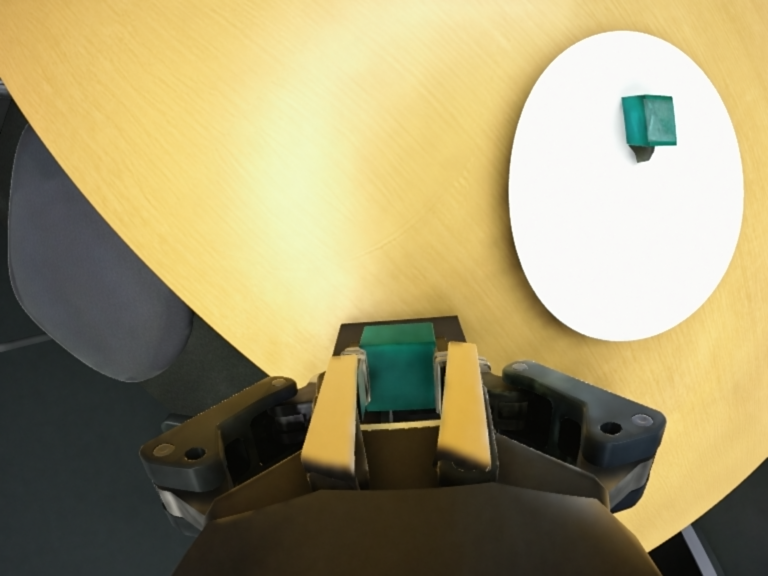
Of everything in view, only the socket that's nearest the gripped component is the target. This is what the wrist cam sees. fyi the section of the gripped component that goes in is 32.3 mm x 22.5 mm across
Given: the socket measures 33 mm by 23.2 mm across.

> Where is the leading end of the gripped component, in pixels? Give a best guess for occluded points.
[402, 397]
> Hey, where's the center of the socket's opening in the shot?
[423, 403]
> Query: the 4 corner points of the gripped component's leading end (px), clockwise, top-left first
[371, 386], [434, 383], [437, 408], [366, 411]
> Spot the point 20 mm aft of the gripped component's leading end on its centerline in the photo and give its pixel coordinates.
[399, 361]
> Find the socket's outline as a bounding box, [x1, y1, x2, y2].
[389, 386, 461, 422]
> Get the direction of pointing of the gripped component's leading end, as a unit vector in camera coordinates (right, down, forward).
[0.09, 0.96, 0.27]
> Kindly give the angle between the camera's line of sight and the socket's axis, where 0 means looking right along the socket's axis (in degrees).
48
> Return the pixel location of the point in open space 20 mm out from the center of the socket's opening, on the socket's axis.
[422, 370]
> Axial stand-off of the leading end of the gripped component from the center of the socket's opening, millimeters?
3.9 mm
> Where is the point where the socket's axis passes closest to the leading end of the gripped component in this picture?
[423, 397]
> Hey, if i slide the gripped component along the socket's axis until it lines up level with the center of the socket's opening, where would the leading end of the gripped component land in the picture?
[402, 403]
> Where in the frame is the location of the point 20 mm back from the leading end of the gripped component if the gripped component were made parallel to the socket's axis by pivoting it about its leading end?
[399, 363]
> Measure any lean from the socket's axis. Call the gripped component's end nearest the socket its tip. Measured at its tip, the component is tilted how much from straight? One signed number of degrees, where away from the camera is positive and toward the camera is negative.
-7°
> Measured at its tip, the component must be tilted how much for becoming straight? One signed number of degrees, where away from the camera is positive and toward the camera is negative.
+7°
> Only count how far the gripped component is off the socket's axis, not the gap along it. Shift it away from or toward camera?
Toward
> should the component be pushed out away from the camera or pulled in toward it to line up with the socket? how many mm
pulled in toward the camera, 1.2 mm
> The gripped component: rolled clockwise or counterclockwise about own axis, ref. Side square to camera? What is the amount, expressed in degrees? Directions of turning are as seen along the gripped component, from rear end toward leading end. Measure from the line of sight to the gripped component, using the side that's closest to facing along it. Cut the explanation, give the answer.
3° clockwise
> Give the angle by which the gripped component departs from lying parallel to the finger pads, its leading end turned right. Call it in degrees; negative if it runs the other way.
1
